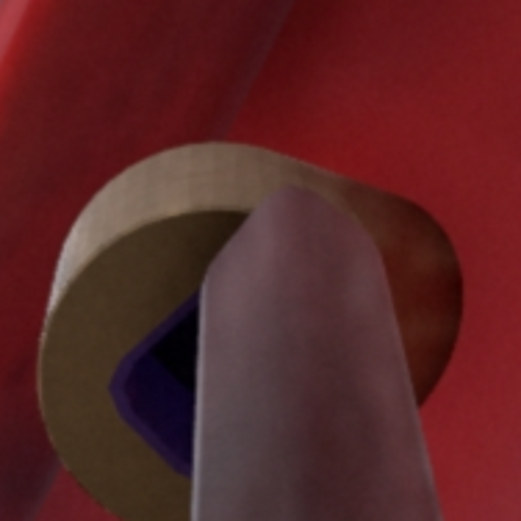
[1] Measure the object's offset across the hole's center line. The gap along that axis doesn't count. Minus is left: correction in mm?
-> -8.0 mm
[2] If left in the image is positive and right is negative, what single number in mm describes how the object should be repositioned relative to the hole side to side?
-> +8.0 mm
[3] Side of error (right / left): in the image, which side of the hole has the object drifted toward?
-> Right
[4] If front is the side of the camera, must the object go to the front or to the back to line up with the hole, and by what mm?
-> To the back, 11.7 mm.
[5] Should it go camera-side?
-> No.
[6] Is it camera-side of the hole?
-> Yes.
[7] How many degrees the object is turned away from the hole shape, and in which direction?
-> 8.2° counterclockwise
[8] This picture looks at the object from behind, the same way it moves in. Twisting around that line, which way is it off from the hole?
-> Counterclockwise.
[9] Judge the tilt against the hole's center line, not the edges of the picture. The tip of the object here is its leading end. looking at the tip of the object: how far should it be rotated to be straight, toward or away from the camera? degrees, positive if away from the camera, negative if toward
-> -1.5°
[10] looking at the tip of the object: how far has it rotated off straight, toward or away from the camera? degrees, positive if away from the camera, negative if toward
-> +1.5°
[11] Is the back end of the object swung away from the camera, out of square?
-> No
